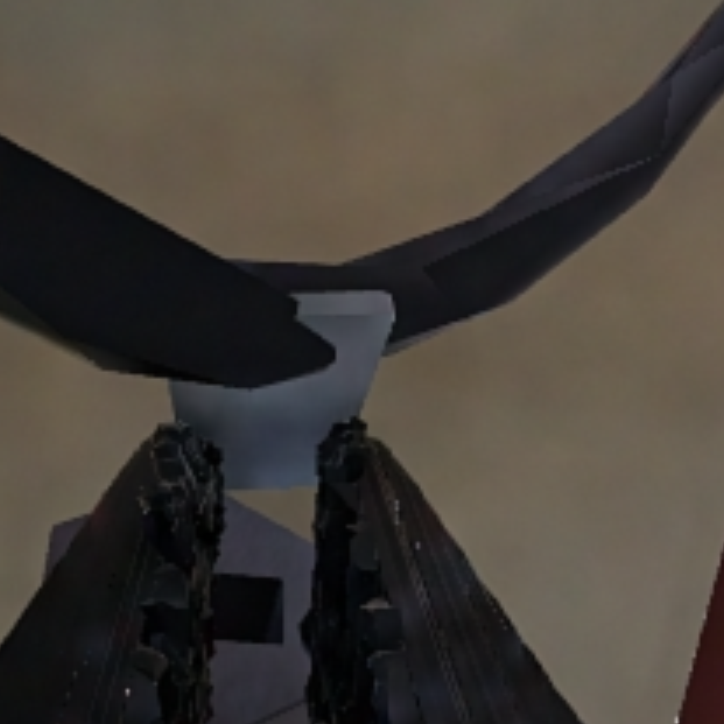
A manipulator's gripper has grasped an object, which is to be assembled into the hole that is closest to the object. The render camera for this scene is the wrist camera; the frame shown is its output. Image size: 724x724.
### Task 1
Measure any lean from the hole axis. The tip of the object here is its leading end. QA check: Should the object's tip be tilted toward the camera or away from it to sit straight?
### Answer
The tip should be tilted 22.6° toward the camera.
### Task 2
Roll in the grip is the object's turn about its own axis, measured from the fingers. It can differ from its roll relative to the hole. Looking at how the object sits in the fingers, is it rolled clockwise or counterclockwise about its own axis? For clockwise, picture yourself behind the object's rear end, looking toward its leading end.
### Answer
counterclockwise
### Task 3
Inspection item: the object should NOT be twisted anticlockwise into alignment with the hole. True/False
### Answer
True
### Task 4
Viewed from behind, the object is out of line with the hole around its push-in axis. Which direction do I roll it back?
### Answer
Clockwise
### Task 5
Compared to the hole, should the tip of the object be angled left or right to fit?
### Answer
Left.
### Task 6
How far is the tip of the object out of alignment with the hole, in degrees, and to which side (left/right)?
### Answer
3.2 degrees, right
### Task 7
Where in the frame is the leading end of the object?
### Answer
(262, 481)
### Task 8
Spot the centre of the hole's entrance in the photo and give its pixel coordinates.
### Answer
(187, 603)
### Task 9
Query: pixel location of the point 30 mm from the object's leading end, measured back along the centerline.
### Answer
(279, 314)
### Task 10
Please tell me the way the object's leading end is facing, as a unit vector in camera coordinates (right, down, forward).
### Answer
[-0.10, 0.32, 0.94]
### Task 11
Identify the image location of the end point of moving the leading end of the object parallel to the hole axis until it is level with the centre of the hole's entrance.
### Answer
(232, 604)
